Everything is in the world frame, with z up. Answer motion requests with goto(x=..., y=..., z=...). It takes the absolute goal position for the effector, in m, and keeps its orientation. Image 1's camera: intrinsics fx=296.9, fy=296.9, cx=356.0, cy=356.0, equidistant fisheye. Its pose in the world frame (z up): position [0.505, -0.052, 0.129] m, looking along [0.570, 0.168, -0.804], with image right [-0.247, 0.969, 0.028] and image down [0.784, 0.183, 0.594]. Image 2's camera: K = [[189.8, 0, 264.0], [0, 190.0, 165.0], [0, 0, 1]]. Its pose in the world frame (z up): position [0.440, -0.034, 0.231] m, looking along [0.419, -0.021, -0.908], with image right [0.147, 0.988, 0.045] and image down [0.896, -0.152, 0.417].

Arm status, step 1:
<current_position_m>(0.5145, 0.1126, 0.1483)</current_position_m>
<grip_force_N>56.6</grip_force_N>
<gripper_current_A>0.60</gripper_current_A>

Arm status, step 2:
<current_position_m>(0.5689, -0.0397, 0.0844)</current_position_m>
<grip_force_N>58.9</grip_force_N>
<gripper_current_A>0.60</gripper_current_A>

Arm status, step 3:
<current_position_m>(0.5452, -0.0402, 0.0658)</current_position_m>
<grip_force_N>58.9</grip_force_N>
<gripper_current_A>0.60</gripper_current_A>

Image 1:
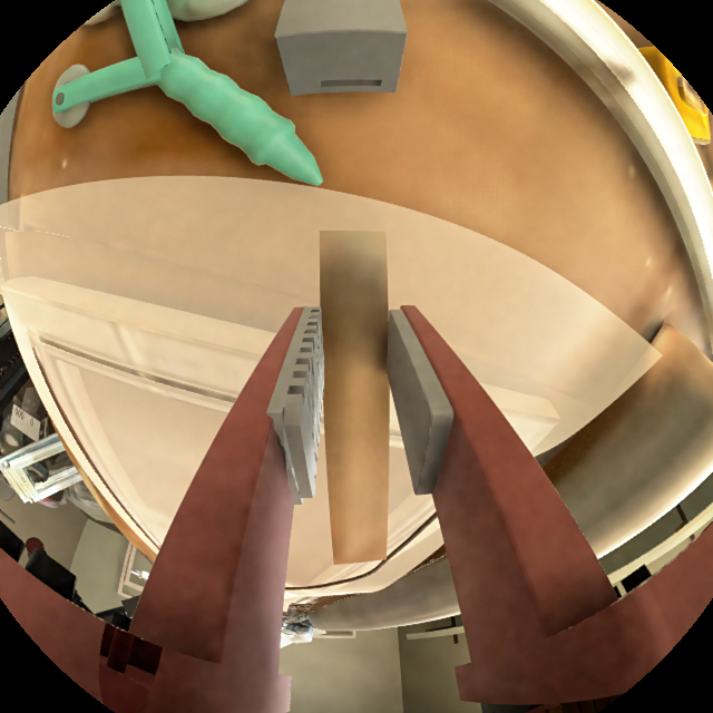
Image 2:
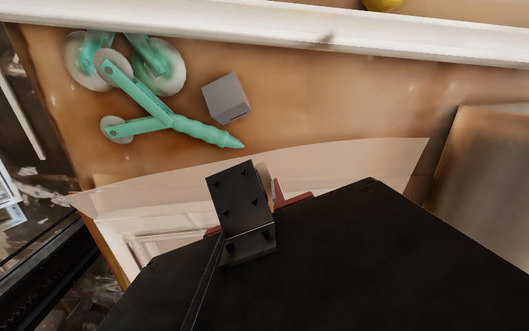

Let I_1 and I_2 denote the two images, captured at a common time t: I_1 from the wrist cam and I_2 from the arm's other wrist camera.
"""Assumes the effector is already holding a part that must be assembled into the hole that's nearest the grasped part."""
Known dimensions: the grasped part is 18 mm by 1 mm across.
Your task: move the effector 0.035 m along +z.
goto(x=0.5452, y=-0.0402, z=0.1008)
